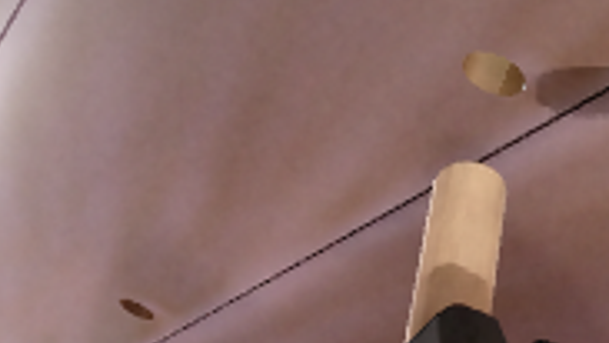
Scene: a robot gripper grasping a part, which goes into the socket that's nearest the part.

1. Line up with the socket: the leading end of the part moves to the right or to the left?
left
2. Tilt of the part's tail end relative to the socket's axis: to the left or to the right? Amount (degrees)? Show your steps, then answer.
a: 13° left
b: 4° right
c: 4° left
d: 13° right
Leading end at (471, 177)
10 mm back along its center line: (453, 295)
If it were straight, that would be at (422, 288)
The difference has a component of 30.2 px to the right
At about 13.74 px/mm, that's 30.2 / 13.74 = 2.2 mm
Its tail end leans asin(2.2 / 10) = 13° that way, so its leading end points to the left
Final answer: d
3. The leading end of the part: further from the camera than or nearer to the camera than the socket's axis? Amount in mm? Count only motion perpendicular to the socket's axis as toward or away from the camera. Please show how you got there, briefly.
Leading end at (471, 177), socket at (494, 74)
Gap along the axis ≈ 7.4 mm
Pushed straight in, it lands at (504, 103)
Its miss has a component of 23.0 px further from the camera
Scale that way ≈ 6.82 px/mm
Offset = 23.0 / 6.82 = 3.4 mm
Final answer: 3.4 mm further
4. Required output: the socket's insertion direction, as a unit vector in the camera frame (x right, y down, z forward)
[0.33, -0.73, 0.60]
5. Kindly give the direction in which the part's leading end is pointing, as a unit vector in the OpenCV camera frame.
[0.10, -0.77, 0.63]
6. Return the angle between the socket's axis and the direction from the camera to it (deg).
56
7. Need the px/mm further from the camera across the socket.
7.0
